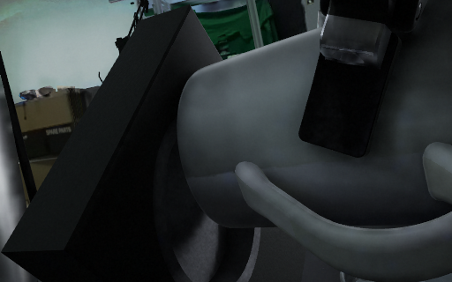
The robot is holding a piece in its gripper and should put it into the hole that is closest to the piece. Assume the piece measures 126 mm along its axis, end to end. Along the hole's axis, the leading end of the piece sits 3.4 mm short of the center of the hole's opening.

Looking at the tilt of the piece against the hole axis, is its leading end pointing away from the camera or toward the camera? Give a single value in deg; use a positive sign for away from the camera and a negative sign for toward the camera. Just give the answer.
-1.0

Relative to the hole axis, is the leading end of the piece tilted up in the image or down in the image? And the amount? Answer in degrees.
Down, 0.9°

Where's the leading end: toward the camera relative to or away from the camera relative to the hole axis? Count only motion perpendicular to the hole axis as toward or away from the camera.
Away

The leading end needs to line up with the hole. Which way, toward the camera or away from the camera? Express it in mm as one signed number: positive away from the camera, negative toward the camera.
-4.3

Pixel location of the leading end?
[221, 147]

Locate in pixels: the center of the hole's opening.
[215, 204]

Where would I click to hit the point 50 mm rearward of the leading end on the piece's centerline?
[329, 129]

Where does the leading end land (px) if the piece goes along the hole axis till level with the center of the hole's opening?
[214, 148]

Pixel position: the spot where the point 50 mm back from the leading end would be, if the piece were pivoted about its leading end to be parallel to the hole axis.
[329, 131]
